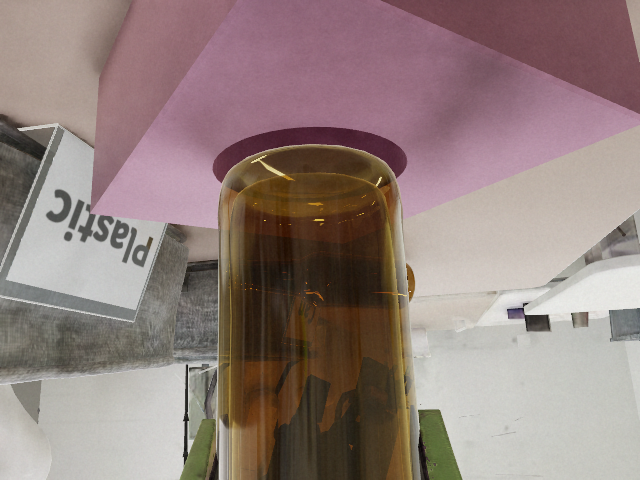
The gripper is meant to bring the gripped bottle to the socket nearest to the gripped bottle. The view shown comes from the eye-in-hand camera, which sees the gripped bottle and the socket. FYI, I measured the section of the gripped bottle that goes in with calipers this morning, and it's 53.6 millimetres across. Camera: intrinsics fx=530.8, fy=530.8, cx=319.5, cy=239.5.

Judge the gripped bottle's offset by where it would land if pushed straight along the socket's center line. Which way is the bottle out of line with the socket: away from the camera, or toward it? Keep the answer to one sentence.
It is out of line toward the camera.
